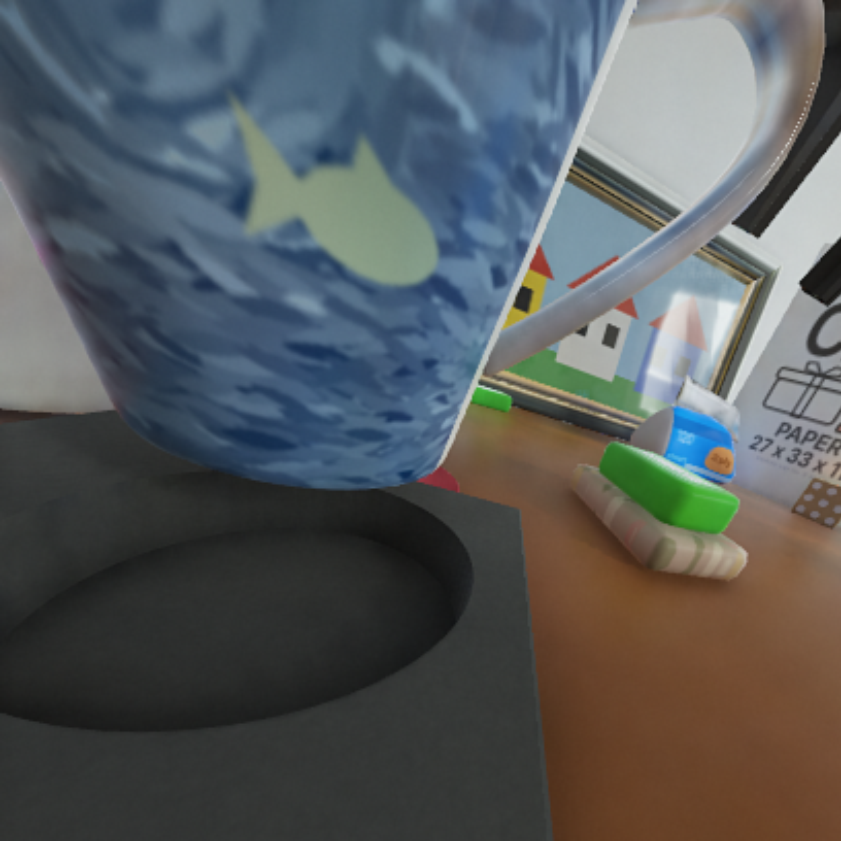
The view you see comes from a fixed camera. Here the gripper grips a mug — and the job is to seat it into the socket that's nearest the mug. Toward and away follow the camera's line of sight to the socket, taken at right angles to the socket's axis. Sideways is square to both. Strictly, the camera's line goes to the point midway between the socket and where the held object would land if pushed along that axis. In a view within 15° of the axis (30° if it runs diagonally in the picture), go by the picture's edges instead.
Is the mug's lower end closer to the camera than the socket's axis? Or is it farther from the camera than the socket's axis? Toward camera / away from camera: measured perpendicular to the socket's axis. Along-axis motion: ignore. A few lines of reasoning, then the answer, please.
Leading end at [316, 430], socket at [289, 545]
Gap along the axis ≈ 12.5 mm
Pushed straight in, it lands at [313, 475]
Its miss has a component of 69.4 px farther from the camera
Scale that way ≈ 2.0 px/mm
Offset = 69.4 / 2.0 = 34.7 mm
=> farther

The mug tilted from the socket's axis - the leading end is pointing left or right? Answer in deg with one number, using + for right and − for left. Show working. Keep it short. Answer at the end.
Leading end at [316, 430]
50 mm back along its center line: [324, 171]
If it were straight, that would be at [328, 178]
The difference has a component of 4.8 px left
At about 6.93 px/mm, that's 4.8 / 6.93 = 0.7 mm
Its tail end leans asin(0.7 / 50) = 1° that way, so its leading end points right
=> +1

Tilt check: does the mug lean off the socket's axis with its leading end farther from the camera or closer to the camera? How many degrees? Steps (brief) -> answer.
If it were straight, the mug would be seen about 73° from end-on
It's seen about 69° from end-on
Its tail end leans 73 - 69 = 4° closer to the camera, so its leading end points farther from the camera
=> 4 degrees farther

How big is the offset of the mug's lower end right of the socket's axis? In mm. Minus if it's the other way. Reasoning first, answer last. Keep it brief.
Leading end at [316, 430], socket at [289, 545]
Gap along the axis ≈ 12.5 mm
Pushed straight in, it lands at [313, 475]
Its miss has a component of 21.1 px right
Scale that way ≈ 5.24 px/mm
Offset = 21.1 / 5.24 = 4.0 mm
=> +4.0

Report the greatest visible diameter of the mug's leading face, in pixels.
321

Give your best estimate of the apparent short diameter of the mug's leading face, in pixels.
102

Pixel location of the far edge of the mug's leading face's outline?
[315, 392]

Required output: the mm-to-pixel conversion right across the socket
6.5

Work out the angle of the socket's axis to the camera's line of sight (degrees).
57

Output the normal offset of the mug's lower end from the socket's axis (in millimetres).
35.0
